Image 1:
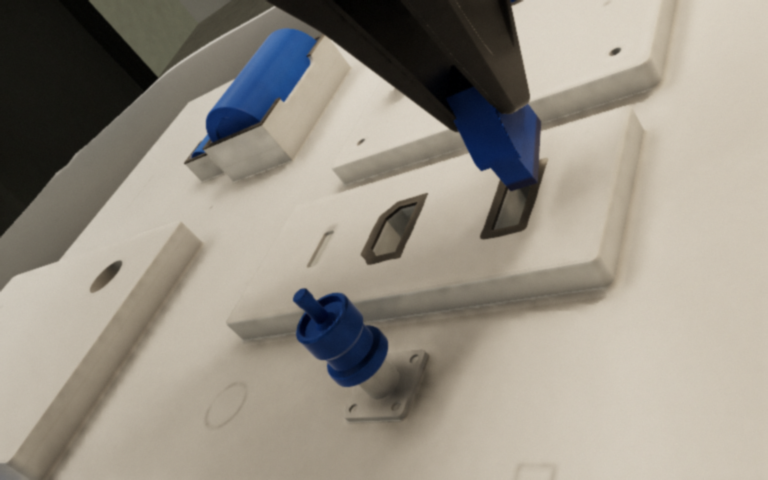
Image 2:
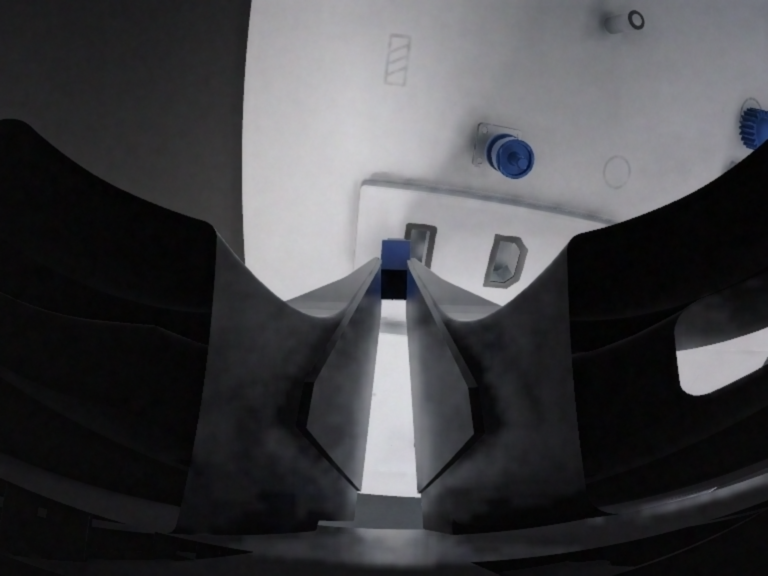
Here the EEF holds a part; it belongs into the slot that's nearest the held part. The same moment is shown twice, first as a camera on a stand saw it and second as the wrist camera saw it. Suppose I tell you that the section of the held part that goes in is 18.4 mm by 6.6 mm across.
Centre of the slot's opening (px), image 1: [514, 198]
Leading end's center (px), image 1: [526, 155]
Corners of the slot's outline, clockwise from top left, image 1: [510, 174], [537, 166], [518, 224], [490, 230]
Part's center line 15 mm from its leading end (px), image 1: [491, 111]
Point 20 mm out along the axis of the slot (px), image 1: [471, 134]
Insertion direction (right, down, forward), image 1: [0.56, 0.67, 0.48]
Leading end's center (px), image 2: [395, 262]
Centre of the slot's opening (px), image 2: [417, 253]
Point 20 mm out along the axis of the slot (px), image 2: [420, 275]
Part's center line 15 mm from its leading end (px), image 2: [395, 274]
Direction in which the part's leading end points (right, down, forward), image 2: [0.04, -0.32, 0.95]
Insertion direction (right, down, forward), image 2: [0.03, -0.48, 0.88]
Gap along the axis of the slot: 10.3 mm
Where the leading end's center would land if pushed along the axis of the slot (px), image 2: [395, 251]
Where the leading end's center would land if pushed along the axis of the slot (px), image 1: [547, 188]
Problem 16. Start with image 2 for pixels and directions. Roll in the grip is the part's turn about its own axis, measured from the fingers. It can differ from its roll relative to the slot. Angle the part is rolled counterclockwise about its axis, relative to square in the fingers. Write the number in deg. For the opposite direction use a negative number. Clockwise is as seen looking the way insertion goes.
0
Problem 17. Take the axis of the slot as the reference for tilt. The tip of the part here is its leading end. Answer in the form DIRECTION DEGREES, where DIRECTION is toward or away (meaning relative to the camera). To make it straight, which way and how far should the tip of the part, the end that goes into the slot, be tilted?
toward 10
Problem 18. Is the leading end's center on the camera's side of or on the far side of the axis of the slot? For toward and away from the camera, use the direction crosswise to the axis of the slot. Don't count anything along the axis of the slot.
Camera's side
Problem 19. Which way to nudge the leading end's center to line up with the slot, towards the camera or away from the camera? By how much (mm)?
1.2 mm away
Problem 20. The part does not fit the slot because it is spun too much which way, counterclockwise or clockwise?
counterclockwise
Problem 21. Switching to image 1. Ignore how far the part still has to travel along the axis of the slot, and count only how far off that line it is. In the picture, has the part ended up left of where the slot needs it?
No
